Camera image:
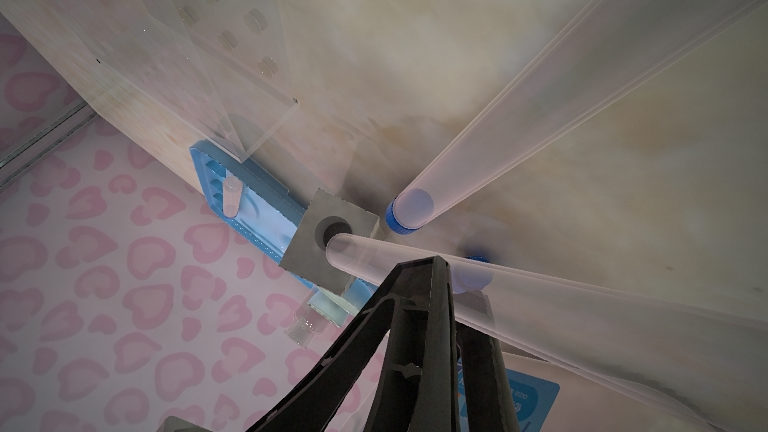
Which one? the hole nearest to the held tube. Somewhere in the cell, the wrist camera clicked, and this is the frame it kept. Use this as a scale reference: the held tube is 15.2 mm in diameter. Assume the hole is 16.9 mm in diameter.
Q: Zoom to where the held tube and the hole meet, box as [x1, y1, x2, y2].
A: [220, 160, 400, 340]
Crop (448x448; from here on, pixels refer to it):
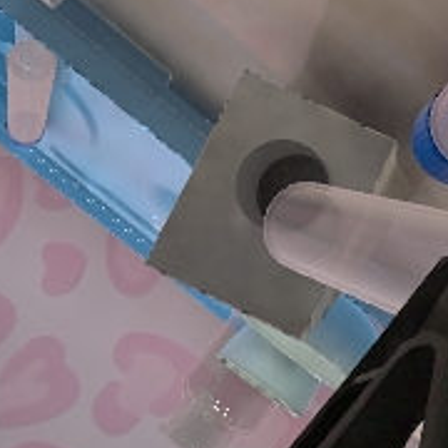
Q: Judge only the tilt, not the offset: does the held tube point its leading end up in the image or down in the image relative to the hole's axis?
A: Up
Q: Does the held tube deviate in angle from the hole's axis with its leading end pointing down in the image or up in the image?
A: Up
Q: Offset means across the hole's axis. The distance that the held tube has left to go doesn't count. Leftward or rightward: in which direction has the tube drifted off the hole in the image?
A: Rightward
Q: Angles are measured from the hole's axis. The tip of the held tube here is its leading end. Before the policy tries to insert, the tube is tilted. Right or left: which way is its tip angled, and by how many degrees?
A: Left, 27 degrees
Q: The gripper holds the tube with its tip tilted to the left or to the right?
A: The tip is tilted to the left.
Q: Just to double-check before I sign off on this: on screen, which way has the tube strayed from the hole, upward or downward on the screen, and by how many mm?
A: Downward, 7.4 mm
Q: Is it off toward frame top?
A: No
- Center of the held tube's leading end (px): [305, 226]
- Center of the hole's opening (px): [282, 185]
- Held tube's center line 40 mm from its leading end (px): [417, 261]
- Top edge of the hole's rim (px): [283, 139]
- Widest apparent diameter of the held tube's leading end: 89 px
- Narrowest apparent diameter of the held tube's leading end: 82 px
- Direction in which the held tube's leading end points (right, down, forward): [-0.47, -0.03, 0.88]
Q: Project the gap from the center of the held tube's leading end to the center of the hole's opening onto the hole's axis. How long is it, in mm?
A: Hard to tell from nearly end-on: about 1 to 18 mm. A side view would settle it.
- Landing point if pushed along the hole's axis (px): [309, 227]
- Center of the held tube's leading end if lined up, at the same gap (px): [277, 182]
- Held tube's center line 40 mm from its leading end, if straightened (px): [275, 216]
